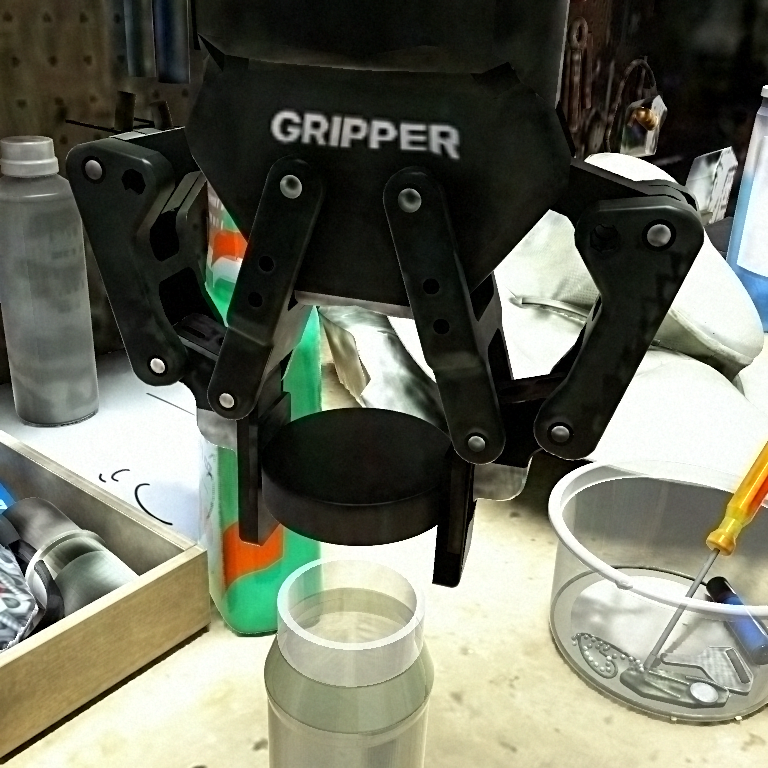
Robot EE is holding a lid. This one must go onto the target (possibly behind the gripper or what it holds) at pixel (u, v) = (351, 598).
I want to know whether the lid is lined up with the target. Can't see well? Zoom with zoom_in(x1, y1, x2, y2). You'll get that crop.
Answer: zoom_in(150, 400, 460, 710)
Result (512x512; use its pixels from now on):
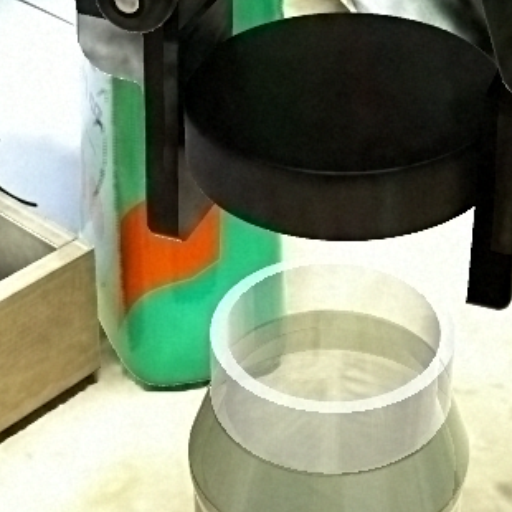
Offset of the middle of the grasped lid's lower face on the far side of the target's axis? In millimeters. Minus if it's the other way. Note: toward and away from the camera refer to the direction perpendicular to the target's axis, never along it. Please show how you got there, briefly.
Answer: Bottom at x=346, y=146, target at x=333, y=327
Gap along the axis ≈ 33.1 mm
Pushed straight on, it lands at x=340, y=318
Its miss has a component of 9.6 px away from the camera
Scale that way ≈ 3.85 px/mm
Offset = 9.6 / 3.85 = 2.5 mm
So: 2.5
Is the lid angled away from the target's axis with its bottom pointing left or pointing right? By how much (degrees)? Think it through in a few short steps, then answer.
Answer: Bottom at x=346, y=146
10 mm back along its center line: x=347, y=91
If it were straight, that would be at x=348, y=90
The difference has a component of 1.6 px left
At about 6.51 px/mm, that's 1.6 / 6.51 = 0.2 mm
Its rear end leans asin(0.2 / 10) = 1° that way, so its bottom points right
So: right, 1 deg
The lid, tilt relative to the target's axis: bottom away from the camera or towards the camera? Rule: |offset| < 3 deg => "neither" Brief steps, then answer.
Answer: Bottom at x=346, y=146
10 mm back along its center line: x=347, y=91
If it were straight, that would be at x=348, y=90
The difference has a component of 0.8 px towards the camera
At about 3.17 px/mm, that's 0.8 / 3.17 = 0.3 mm
Its rear end leans asin(0.3 / 10) = 2° that way, so its bottom points away from the camera
So: neither
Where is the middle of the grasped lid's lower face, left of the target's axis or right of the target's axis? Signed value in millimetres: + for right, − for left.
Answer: 1.1
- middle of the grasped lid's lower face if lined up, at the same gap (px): x=339, y=154
